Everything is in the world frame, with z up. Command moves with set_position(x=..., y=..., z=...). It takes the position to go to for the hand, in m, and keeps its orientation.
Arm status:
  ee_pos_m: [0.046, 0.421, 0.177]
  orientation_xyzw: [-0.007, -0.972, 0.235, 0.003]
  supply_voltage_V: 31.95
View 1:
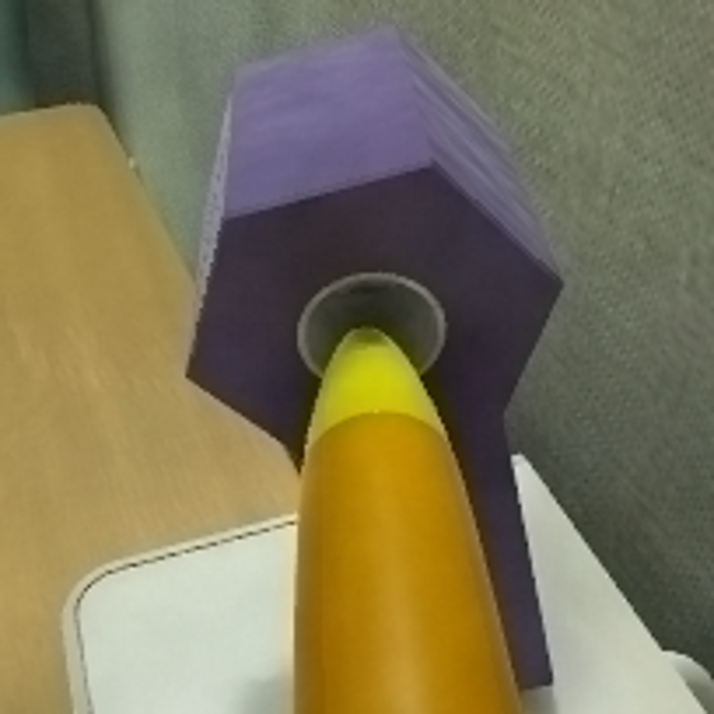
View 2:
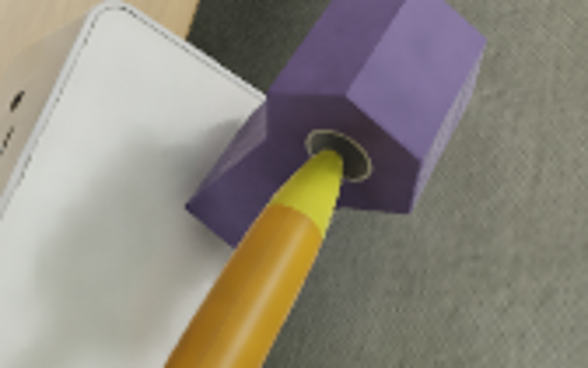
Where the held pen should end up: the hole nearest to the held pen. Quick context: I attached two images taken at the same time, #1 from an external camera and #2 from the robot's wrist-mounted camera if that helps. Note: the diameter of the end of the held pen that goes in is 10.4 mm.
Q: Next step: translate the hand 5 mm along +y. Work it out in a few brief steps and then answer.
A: Now at [0.046, 0.421, 0.177]
Move by [0.000, 0.005, 0.000]
x: 0.046 + 0.000 = 0.046
y: 0.421 + 0.005 = 0.426
z: 0.177 + 0.000 = 0.177
Answer: set_position(x=0.046, y=0.426, z=0.177)
